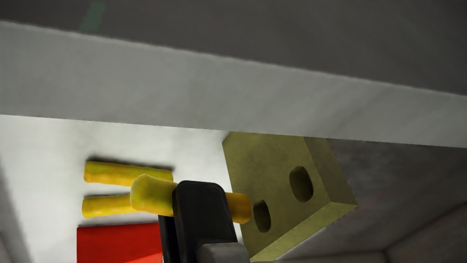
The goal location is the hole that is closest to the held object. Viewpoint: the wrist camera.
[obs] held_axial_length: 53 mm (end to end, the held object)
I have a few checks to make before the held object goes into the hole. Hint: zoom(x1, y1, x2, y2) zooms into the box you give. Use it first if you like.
zoom(160, 83, 340, 263)
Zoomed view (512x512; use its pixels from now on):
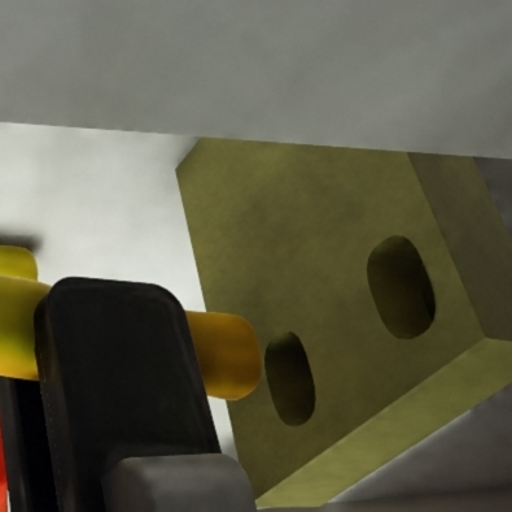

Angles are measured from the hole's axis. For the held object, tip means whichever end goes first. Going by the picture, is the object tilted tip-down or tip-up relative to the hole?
tip-down

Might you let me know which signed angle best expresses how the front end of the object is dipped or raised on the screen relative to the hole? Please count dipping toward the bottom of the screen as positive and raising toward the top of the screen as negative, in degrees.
+3.4°

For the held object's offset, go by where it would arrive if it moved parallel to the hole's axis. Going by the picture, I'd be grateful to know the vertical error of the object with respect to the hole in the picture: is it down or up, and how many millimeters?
Up, 3 mm

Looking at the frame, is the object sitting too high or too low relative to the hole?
Too high

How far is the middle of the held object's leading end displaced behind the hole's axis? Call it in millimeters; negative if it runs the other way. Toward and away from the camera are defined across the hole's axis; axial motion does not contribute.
-3

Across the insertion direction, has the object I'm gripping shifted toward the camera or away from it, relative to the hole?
It has shifted toward the camera.

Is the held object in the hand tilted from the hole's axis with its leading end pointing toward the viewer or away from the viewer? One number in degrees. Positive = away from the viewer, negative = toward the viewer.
+1.3

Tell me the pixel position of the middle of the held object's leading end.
[249, 357]

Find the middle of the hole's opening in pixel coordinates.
[289, 378]

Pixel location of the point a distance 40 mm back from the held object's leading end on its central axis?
[19, 319]

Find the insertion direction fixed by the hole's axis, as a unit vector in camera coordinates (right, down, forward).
[0.84, 0.19, 0.51]

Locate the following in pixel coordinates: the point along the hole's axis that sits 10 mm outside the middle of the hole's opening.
[240, 374]

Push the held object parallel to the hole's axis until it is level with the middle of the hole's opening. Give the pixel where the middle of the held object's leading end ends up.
[302, 362]

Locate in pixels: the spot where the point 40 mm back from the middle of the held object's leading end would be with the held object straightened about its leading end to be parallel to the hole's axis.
[13, 336]
